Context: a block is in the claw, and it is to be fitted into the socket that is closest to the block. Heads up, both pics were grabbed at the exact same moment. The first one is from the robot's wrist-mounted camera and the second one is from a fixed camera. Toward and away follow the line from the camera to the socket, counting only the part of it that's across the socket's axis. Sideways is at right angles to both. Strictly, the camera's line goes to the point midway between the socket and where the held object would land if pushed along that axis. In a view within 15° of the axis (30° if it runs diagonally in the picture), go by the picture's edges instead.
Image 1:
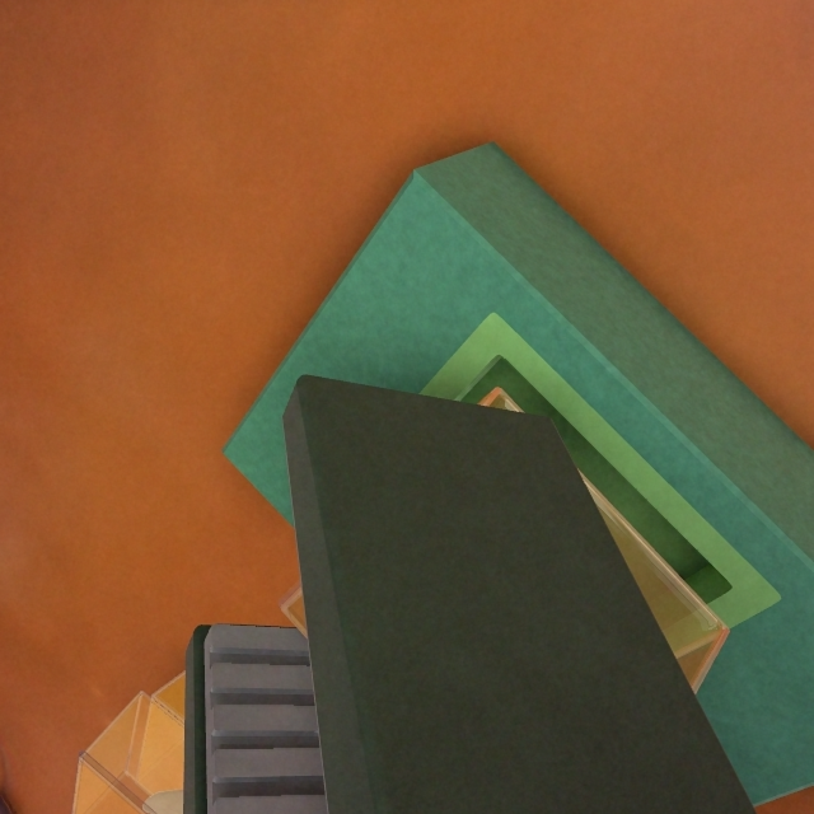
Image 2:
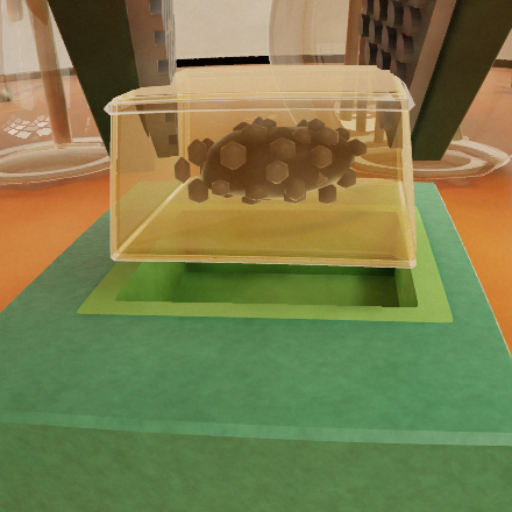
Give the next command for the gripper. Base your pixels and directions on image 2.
Shift the block 2 mm away from the camera. Then slide it straight in.
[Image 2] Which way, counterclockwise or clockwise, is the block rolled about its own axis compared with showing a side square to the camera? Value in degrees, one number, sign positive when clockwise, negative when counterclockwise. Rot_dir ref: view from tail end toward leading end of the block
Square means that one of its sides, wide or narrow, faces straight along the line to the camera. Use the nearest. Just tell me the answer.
7
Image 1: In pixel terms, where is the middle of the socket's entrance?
[522, 541]
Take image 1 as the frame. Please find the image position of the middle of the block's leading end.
[518, 572]
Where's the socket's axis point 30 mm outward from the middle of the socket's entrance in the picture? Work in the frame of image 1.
[380, 730]
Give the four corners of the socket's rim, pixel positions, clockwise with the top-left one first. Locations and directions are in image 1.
[498, 352], [734, 587], [542, 701], [354, 505]
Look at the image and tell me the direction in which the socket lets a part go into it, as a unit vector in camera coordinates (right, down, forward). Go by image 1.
[0.50, -0.39, 0.77]
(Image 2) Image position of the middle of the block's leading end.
[278, 215]
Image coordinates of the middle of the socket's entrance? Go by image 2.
[277, 248]
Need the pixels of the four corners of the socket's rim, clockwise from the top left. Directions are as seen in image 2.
[181, 210], [397, 211], [419, 307], [113, 301]
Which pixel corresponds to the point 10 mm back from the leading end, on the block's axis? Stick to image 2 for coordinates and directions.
[276, 128]
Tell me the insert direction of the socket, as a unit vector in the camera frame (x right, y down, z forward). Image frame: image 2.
[0.06, 0.90, 0.44]
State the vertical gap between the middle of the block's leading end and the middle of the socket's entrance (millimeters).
4
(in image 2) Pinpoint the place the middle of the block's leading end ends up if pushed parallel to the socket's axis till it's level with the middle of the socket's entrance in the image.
[279, 252]
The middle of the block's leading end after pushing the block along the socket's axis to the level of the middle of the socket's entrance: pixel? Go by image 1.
[534, 550]
